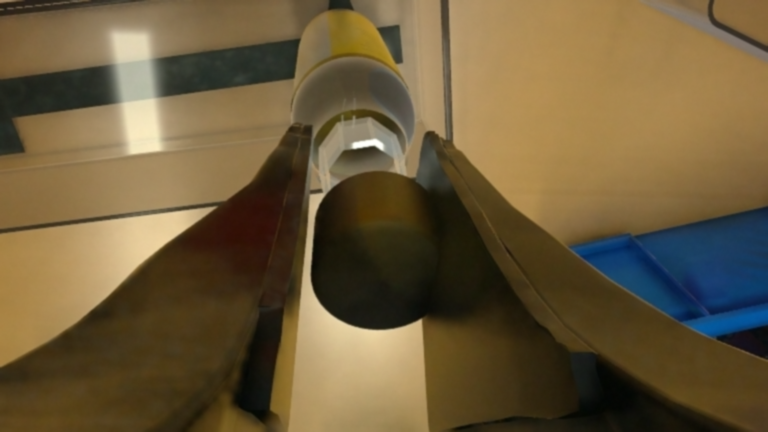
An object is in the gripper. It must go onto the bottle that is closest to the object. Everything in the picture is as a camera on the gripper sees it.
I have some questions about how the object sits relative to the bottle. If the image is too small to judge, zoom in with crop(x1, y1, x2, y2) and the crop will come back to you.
crop(280, 90, 480, 290)
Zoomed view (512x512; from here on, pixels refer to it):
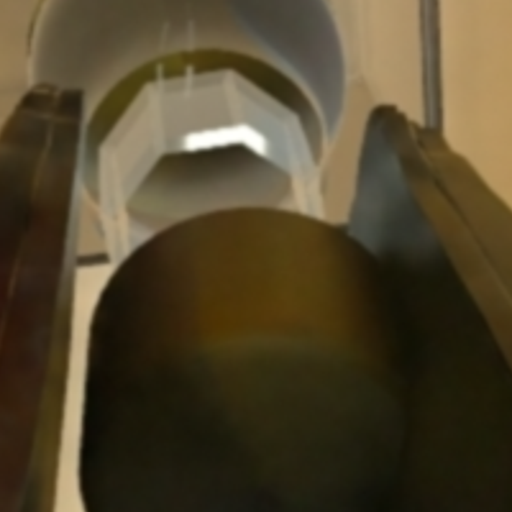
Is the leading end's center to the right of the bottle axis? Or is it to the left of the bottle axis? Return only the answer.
Right
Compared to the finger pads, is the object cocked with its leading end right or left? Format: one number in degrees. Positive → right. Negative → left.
-1
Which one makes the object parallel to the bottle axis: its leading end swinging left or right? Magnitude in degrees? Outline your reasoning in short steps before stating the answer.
Leading end at [248, 346]
10 mm back along its center line: [255, 415]
If it were straight, that would be at [260, 407]
The difference has a component of 6.8 px left
At about 12.71 px/mm, that's 6.8 / 12.71 = 0.5 mm
Its rear end leans asin(0.5 / 10) = 3° that way, so its leading end points right
Final answer: Left, 3 deg
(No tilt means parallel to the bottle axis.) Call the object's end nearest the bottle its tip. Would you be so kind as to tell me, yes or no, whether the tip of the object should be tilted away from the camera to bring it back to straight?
Yes
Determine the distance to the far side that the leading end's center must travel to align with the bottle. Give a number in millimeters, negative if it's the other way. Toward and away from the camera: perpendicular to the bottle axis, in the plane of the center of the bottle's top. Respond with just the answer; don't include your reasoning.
-5.2
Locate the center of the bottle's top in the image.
[216, 234]
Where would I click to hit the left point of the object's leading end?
[91, 371]
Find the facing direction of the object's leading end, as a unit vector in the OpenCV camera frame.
[-0.06, -0.53, 0.84]
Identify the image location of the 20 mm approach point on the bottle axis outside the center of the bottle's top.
[235, 340]
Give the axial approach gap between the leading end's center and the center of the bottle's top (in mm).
12.1 mm
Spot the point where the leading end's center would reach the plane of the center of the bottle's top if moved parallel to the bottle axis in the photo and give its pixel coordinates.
[236, 282]
